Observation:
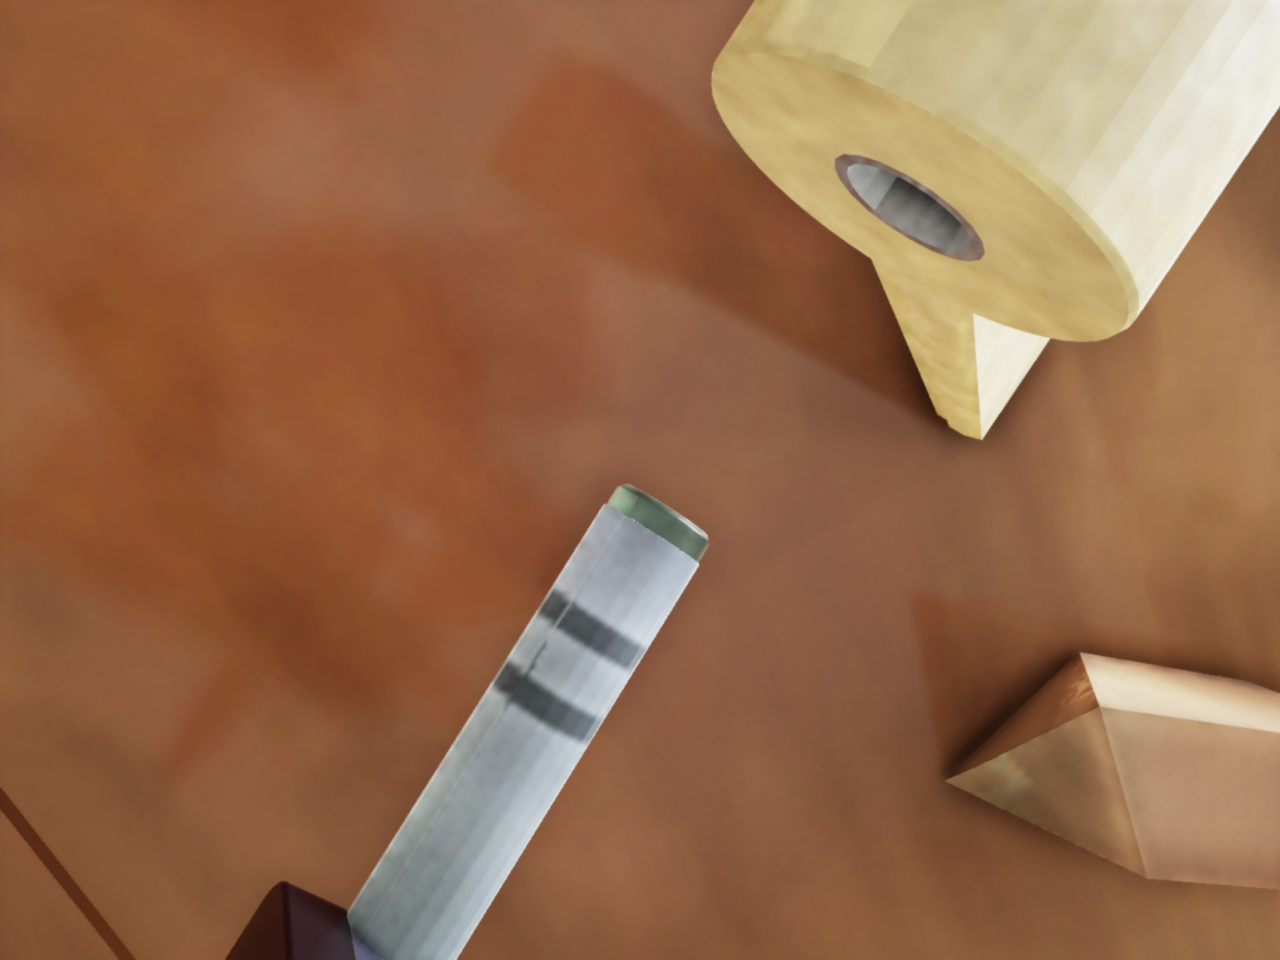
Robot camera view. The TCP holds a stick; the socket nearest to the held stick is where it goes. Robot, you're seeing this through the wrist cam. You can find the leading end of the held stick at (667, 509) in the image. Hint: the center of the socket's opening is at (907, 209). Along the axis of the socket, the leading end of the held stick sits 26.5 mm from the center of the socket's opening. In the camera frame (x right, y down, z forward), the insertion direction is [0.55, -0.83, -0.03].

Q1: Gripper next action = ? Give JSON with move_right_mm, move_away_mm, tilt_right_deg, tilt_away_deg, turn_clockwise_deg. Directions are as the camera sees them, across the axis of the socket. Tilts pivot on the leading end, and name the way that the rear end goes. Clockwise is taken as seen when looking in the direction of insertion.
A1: {"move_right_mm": 2.4, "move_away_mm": 0.4, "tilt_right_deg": -2, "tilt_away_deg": 7, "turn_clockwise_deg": 0}
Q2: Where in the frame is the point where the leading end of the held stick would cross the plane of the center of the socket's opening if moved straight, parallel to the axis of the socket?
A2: (879, 189)
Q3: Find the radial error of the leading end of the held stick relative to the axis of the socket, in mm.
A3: 2.4 mm
